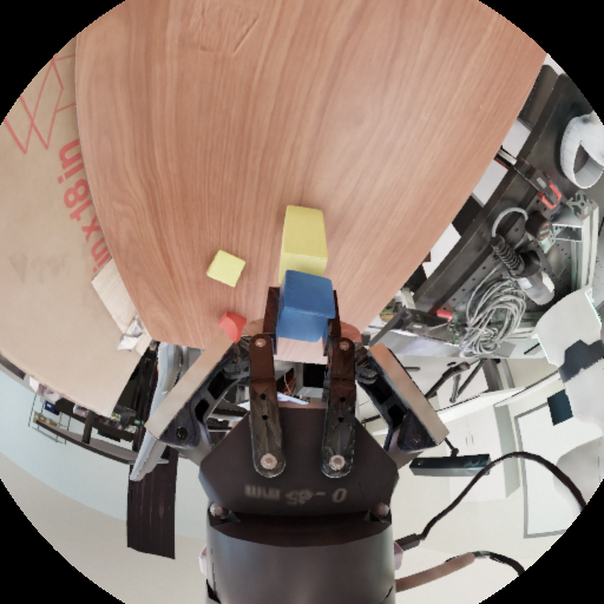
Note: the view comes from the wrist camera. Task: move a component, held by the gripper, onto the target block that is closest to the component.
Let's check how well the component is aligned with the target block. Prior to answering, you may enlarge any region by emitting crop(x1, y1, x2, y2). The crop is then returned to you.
crop(230, 230, 370, 370)
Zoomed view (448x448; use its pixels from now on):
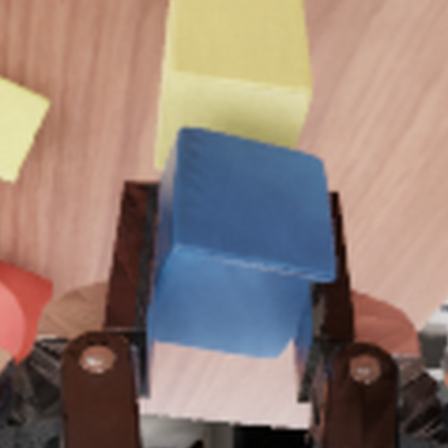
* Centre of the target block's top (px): (229, 136)
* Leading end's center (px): (231, 188)
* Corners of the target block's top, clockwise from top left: (167, 75), (316, 94), (282, 189), (152, 174)
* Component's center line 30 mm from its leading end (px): (231, 308)
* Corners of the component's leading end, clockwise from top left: (179, 119), (326, 154), (274, 246), (144, 219)
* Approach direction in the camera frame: [0.00, -0.80, 0.60]
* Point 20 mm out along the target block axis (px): (230, 212)
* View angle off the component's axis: 47°
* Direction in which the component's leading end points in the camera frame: [0.00, -0.76, 0.65]
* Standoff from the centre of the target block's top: 8 mm
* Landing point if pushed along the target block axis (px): (231, 160)

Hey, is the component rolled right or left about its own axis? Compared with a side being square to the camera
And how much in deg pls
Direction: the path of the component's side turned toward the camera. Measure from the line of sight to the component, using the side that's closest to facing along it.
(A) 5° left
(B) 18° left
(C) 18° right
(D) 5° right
C

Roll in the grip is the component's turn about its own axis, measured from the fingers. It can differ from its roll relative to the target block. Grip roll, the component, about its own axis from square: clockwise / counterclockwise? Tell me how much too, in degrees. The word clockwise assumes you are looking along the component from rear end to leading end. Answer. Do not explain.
Clockwise, 14°

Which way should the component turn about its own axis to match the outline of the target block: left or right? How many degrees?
Left, 8°

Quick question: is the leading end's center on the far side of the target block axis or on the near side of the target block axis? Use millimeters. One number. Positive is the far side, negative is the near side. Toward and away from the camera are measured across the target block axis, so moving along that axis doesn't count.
7

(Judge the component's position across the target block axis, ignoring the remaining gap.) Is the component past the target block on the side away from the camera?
Yes
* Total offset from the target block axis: 7 mm
